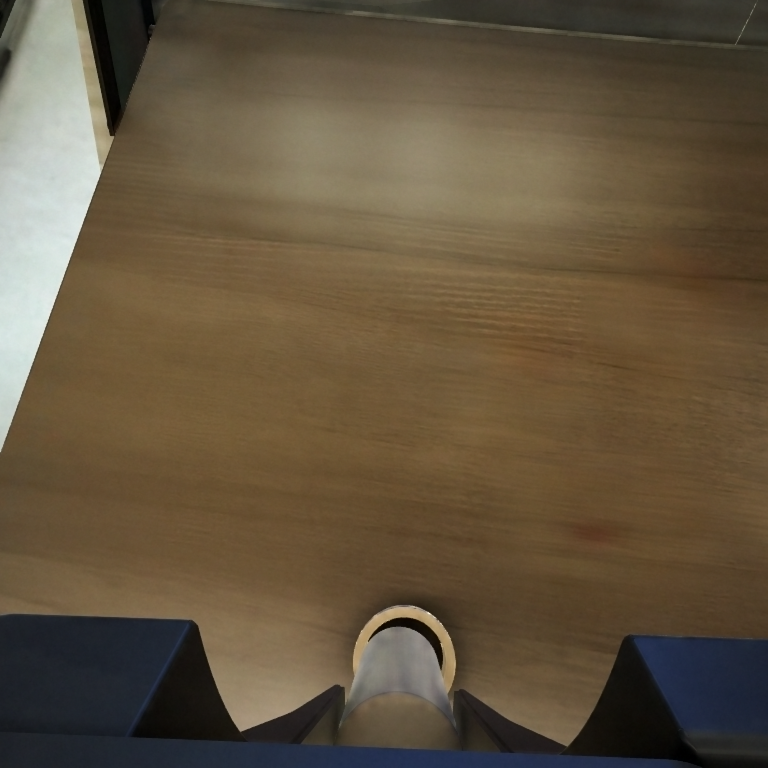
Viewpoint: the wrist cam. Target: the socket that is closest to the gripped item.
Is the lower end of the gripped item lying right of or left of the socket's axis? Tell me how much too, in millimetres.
2 mm left
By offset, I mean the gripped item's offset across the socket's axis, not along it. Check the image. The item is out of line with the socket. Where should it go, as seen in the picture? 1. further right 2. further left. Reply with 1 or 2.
1
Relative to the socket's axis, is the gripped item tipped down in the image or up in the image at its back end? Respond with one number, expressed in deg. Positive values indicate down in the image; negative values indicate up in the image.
+4
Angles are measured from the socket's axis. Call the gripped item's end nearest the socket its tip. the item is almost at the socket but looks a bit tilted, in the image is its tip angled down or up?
its tip is angled up.
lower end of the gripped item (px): (398,668)
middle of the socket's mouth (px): (404,661)
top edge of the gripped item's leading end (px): (398,626)
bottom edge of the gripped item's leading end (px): (399,713)
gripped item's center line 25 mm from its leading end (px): (398,687)
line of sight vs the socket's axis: 8°
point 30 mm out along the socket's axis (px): (404,674)
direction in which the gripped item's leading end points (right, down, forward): [0.03, 0.25, 0.97]
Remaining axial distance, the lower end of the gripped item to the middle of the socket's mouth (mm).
Can't tell exactly from nearly end-on: about 10 to 35 mm. A look from the side would help.
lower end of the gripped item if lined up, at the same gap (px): (404,667)
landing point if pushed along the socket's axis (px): (398,662)
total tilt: 4°
